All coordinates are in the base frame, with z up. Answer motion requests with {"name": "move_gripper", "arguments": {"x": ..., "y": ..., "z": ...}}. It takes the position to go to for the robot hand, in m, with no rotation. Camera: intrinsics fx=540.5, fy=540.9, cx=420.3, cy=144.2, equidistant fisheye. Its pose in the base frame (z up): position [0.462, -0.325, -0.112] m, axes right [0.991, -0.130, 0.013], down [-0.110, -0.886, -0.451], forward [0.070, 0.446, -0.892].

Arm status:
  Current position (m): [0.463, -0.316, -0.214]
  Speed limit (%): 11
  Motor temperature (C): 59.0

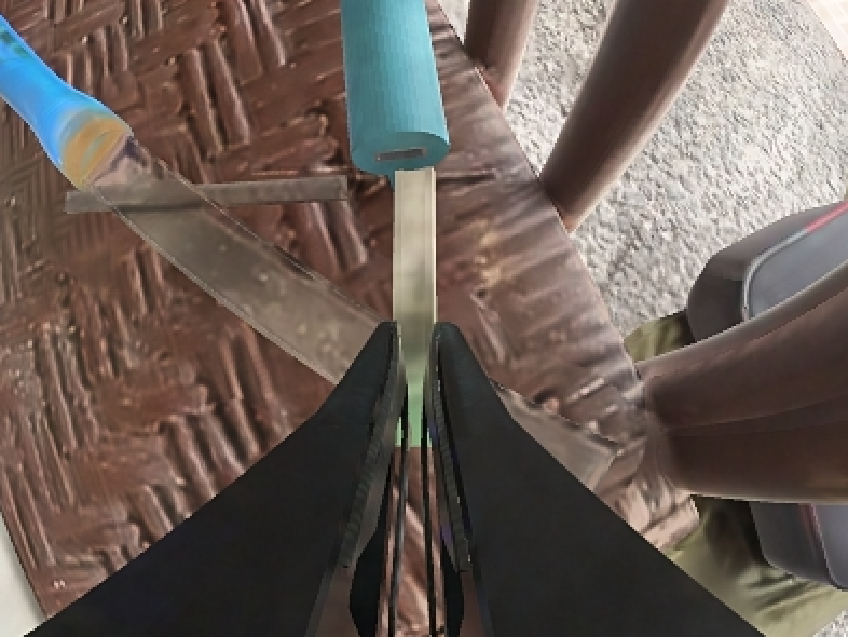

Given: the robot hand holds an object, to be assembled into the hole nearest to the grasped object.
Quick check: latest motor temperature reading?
59.0 C
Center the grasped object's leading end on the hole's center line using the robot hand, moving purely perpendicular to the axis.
{"name": "move_gripper", "arguments": {"x": 0.460, "y": -0.316, "z": -0.212}}
